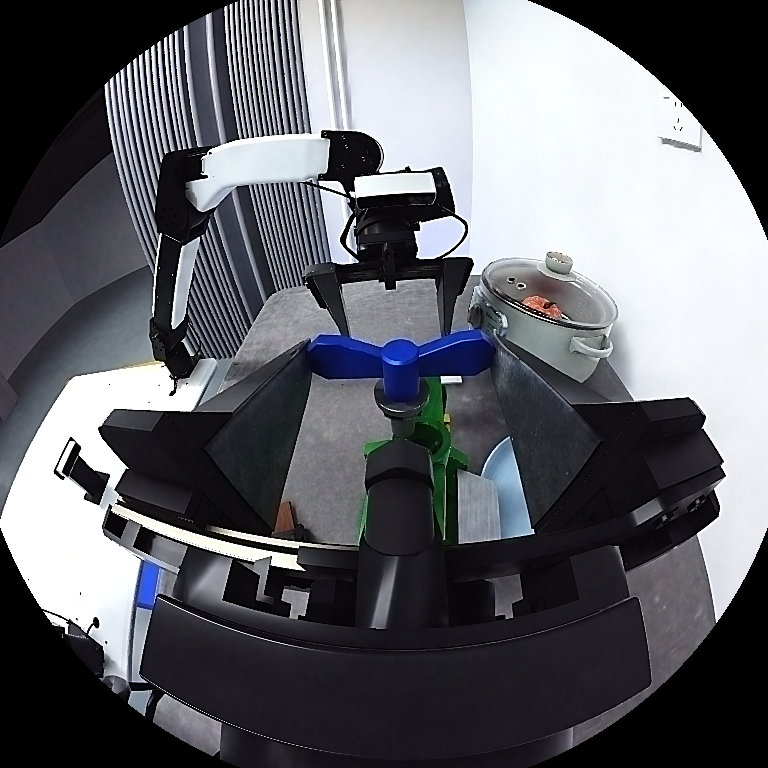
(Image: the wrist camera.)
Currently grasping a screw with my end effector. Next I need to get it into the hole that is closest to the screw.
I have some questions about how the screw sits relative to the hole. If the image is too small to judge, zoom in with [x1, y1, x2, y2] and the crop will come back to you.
[360, 350, 480, 470]
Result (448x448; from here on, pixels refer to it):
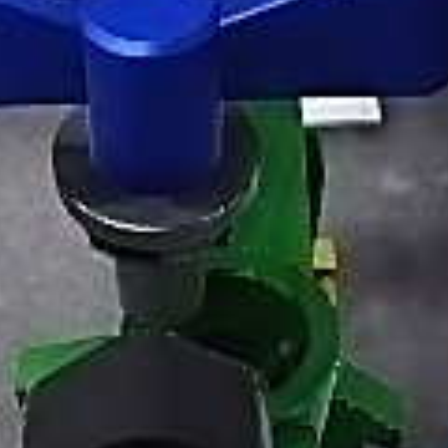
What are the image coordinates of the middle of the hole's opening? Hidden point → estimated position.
x=230, y=331
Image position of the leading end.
x=160, y=296
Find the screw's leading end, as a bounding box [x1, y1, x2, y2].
[117, 261, 204, 333]
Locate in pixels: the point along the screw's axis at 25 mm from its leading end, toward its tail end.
x=156, y=177
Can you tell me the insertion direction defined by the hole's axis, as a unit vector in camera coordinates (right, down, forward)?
[0.07, 0.70, 0.71]
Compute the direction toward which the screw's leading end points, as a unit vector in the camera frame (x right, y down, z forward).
[0.07, 0.69, 0.72]
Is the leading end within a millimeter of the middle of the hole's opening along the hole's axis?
yes
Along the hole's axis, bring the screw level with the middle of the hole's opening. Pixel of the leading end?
x=161, y=299
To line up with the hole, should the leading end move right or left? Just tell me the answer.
right
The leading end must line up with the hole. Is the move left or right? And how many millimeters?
9.5 mm right
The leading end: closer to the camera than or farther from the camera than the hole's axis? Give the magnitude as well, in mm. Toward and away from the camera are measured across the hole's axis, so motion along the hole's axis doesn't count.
5.3 mm farther
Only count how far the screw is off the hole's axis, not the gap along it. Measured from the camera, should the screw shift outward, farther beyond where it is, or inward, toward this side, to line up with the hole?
Inward
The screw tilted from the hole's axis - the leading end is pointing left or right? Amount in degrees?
0.1 degrees left
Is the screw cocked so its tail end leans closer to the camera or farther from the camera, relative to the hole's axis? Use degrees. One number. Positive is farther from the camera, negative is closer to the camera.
-1.0
